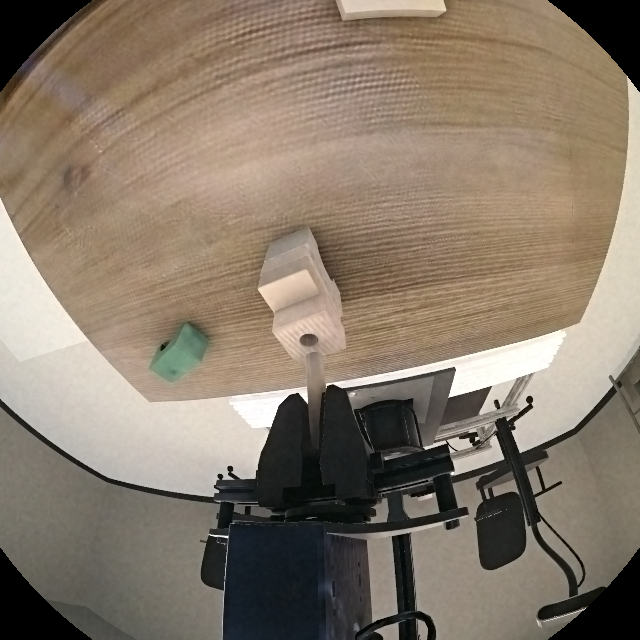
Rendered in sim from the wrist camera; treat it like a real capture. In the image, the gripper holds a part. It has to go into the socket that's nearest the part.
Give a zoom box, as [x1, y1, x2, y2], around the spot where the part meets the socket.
[240, 310, 360, 430]
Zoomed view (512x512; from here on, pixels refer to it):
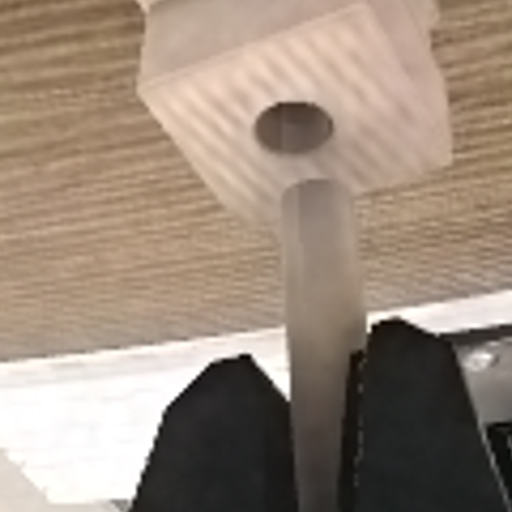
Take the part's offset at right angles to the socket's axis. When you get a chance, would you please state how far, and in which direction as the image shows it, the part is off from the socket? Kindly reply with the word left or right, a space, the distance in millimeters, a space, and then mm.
right 2.6 mm
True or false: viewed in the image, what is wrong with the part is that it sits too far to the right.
True
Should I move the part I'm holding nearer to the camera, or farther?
I should move it nearer.
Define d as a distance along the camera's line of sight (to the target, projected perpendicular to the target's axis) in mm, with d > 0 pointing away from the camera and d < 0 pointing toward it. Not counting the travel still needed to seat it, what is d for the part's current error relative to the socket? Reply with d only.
5.5
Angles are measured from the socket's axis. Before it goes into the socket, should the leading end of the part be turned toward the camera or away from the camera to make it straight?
away
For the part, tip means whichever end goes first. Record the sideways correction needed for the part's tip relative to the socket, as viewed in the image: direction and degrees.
Right, 3.0°
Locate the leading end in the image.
(316, 199)
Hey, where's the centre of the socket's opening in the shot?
(294, 131)
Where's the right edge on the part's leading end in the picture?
(353, 197)
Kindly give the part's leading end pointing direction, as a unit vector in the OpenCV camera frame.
[-0.08, -0.74, 0.67]
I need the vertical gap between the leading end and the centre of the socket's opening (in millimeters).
6.2 mm
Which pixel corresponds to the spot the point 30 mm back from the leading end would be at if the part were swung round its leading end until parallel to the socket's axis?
(320, 411)
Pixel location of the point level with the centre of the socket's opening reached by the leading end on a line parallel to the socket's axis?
(315, 162)
